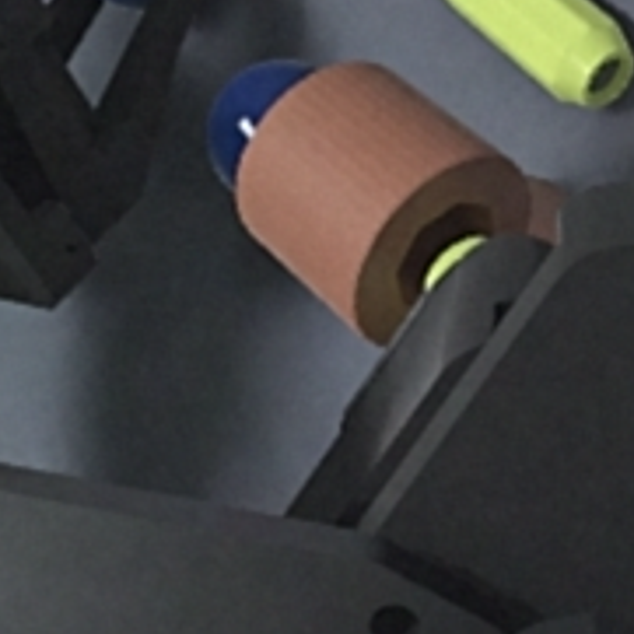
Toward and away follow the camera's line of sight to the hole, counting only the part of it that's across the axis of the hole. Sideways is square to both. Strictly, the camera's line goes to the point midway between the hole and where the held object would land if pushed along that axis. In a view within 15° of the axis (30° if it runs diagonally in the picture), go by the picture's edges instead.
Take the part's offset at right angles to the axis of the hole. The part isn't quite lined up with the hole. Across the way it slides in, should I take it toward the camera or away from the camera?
away
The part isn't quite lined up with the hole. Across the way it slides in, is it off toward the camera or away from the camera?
toward
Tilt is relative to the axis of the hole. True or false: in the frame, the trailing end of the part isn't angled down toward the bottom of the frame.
False
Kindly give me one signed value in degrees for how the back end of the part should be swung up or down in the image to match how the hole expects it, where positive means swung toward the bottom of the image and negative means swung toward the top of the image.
-6.5°
